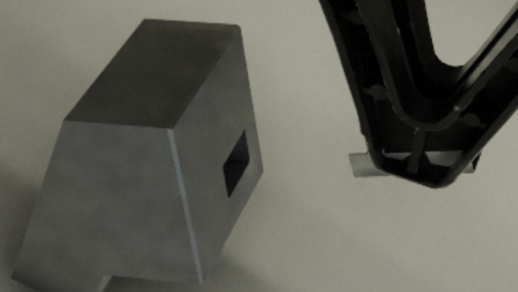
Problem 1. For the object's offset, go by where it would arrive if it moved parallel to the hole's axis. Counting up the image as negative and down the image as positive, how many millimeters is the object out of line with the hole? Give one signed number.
-3.7 mm
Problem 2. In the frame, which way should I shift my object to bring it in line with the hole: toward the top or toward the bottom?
bottom
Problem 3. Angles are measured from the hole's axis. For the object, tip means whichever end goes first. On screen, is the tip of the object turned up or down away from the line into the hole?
down
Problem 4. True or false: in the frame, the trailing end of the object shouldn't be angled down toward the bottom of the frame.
False
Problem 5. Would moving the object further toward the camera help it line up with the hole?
Yes
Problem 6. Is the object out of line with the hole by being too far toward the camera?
No
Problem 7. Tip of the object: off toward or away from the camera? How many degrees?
Away, 5.5°
